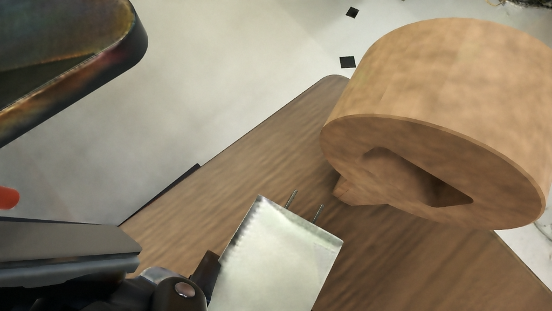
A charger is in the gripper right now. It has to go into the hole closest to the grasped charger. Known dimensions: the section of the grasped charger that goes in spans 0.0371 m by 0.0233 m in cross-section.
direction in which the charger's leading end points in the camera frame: [0.50, -0.84, 0.21]
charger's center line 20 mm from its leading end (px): [285, 241]
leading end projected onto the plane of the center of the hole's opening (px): [331, 155]
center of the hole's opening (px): [408, 179]
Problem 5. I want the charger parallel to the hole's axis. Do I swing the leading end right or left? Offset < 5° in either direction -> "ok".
ok
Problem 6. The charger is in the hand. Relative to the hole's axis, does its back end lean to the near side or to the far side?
far side
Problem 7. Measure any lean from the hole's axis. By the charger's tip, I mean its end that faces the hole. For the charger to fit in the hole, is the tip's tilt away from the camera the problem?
No
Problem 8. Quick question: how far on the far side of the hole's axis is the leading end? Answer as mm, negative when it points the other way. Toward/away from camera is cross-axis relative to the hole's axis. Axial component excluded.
9.8
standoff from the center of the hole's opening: 21.1 mm
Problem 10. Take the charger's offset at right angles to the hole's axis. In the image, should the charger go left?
No
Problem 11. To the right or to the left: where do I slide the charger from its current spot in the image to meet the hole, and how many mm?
To the right, 30.6 mm
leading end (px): [308, 197]
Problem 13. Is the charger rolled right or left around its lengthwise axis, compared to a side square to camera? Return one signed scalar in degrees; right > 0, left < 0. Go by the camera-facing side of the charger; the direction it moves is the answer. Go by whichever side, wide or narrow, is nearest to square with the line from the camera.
7
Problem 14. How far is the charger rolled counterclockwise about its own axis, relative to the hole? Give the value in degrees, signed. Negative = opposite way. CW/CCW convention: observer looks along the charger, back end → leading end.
1
